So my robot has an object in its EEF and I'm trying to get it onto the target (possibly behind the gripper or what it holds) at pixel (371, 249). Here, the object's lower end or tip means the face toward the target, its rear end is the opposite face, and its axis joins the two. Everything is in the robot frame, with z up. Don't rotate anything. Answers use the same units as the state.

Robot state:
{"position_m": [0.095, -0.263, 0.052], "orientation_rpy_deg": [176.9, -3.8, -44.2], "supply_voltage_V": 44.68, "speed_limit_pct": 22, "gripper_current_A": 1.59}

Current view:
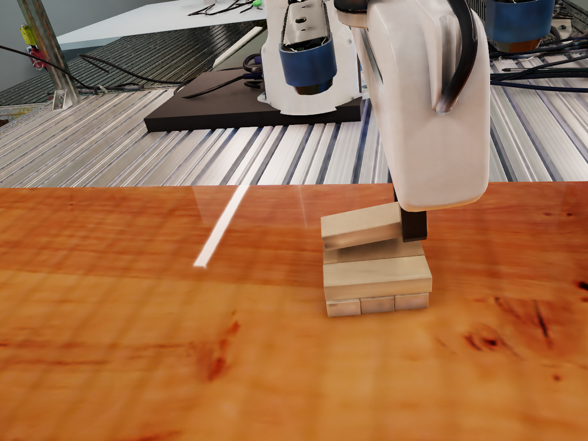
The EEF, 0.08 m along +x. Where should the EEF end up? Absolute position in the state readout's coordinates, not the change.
[0.175, -0.263, 0.052]
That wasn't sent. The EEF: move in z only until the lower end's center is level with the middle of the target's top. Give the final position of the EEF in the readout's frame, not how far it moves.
[0.095, -0.263, 0.038]
